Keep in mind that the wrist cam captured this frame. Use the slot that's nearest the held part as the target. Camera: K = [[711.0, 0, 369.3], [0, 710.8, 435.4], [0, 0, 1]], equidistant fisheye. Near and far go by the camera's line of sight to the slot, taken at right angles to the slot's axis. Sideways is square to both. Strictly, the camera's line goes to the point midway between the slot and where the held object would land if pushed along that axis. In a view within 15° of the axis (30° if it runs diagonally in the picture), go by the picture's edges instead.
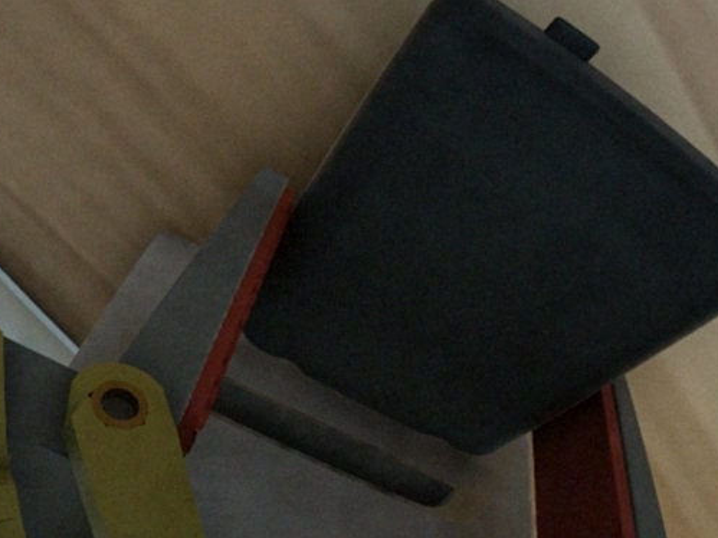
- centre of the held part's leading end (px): [363, 396]
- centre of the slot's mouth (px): [309, 437]
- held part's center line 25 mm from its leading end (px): [422, 342]
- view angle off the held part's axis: 37°
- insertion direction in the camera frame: [-0.48, 0.58, 0.66]
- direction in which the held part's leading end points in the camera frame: [-0.45, 0.36, 0.82]
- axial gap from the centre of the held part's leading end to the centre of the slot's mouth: 2.0 mm
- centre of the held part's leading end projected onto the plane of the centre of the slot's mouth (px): [358, 402]
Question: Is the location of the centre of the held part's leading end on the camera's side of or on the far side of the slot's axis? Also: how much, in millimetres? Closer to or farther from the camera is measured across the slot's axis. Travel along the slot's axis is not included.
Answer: 17.9 mm to the far side
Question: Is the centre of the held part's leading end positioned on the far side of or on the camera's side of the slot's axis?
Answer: far side
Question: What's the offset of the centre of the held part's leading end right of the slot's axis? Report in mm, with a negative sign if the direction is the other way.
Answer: 3.7
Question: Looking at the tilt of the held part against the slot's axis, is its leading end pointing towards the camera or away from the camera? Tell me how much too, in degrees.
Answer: 14° away
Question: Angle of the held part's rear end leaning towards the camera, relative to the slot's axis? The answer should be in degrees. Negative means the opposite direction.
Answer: 14
